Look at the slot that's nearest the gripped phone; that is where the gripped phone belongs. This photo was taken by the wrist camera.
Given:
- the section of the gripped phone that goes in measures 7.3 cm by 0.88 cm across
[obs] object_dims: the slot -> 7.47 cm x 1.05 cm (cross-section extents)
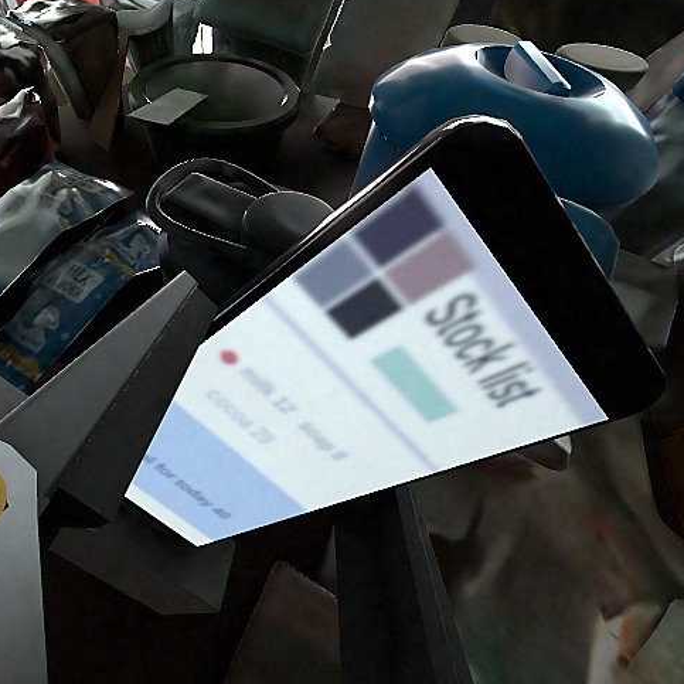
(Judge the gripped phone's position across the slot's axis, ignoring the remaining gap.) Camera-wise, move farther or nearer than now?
Farther

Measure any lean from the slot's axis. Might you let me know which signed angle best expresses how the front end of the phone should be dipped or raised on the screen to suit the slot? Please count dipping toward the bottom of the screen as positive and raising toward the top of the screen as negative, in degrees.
-2°

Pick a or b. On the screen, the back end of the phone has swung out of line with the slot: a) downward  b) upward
b

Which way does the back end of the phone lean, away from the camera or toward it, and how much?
Away from the camera, 3 degrees.

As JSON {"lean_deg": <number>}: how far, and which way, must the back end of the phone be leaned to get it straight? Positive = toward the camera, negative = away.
{"lean_deg": 3}

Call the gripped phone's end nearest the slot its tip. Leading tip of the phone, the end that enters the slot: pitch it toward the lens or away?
Away
